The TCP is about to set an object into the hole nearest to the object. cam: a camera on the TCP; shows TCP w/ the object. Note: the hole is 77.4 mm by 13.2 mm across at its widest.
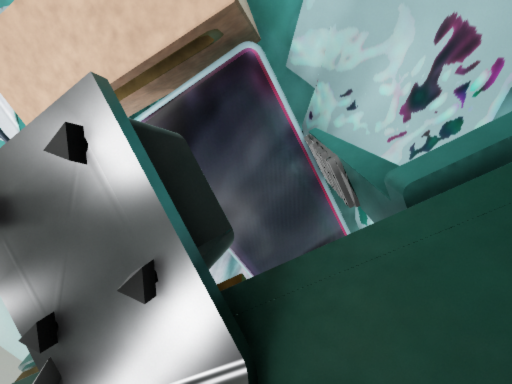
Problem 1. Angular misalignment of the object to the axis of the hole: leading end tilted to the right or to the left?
Left
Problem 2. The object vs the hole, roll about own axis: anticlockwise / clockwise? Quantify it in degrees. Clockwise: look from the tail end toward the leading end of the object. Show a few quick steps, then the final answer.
Across its leading end, its midline runs from (130, 122) to (248, 39)
Matched to the hole, that would run from (135, 120) to (247, 37)
So it's rolled about 10° clockwise
So: Clockwise, 10 deg
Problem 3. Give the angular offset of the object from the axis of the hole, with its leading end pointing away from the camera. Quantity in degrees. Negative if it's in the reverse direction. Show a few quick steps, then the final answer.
If it were straight, the object would be seen about 78° from end-on
It's seen about 83° from end-on
Its tail end leans 83 - 78 = 5° further from the camera, so its leading end points nearer to the camera
So: -5
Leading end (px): (185, 83)
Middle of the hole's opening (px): (140, 81)
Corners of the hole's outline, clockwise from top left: (71, 118), (205, 33), (216, 40), (94, 116)
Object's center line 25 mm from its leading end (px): (216, 130)
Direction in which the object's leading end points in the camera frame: [-0.51, -0.76, -0.41]
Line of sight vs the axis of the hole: 75 deg
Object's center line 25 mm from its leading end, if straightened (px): (210, 133)
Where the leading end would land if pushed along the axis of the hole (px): (176, 65)
